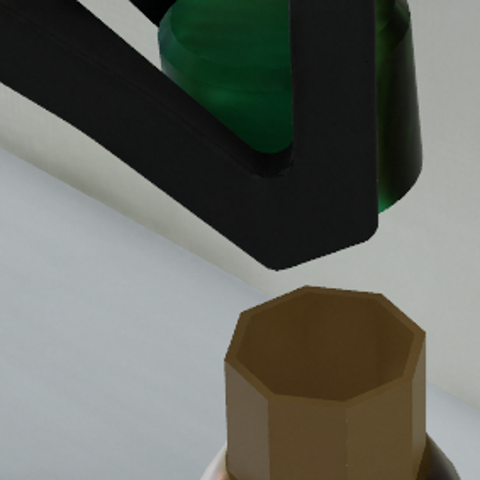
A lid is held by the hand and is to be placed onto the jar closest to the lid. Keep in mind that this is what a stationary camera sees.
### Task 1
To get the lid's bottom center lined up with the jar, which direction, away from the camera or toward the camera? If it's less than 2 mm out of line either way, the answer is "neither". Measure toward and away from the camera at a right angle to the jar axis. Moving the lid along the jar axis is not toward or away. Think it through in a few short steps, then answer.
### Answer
Bottom at (299, 167), jar at (324, 345)
Gap along the axis ≈ 31.2 mm
Pushed straight on, it lands at (306, 363)
Its miss has a component of 17.7 px toward the camera
Scale that way ≈ 4.72 px/mm
Offset = 17.7 / 4.72 = 3.8 mm
Final answer: away
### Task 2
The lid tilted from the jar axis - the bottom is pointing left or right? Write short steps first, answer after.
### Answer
Bottom at (299, 167)
20 mm back along its center line: (285, 29)
If it were straight, that would be at (294, 34)
The difference has a component of 9.0 px left
At about 8.17 px/mm, that's 9.0 / 8.17 = 1.1 mm
Its upper end leans asin(1.1 / 20) = 3° that way, so its bottom points right
Final answer: right
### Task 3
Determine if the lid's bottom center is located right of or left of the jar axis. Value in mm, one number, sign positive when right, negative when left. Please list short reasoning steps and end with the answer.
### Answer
Bottom at (299, 167), jar at (324, 345)
Gap along the axis ≈ 31.2 mm
Pushed straight on, it lands at (306, 363)
Its miss has a component of 19.2 px left
Scale that way ≈ 7.67 px/mm
Offset = 19.2 / 7.67 = 2.5 mm
Final answer: -2.5
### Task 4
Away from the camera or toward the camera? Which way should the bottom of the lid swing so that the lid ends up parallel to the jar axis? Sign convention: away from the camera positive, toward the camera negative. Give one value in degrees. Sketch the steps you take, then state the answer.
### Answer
Bottom at (299, 167)
20 mm back along its center line: (285, 29)
If it were straight, that would be at (294, 34)
The difference has a component of 6.0 px away from the camera
At about 4.51 px/mm, that's 6.0 / 4.51 = 1.3 mm
Its upper end leans asin(1.3 / 20) = 4° that way, so its bottom points toward the camera
Final answer: 4
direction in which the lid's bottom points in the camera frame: [0.08, 0.83, 0.55]
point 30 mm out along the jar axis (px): (318, 157)
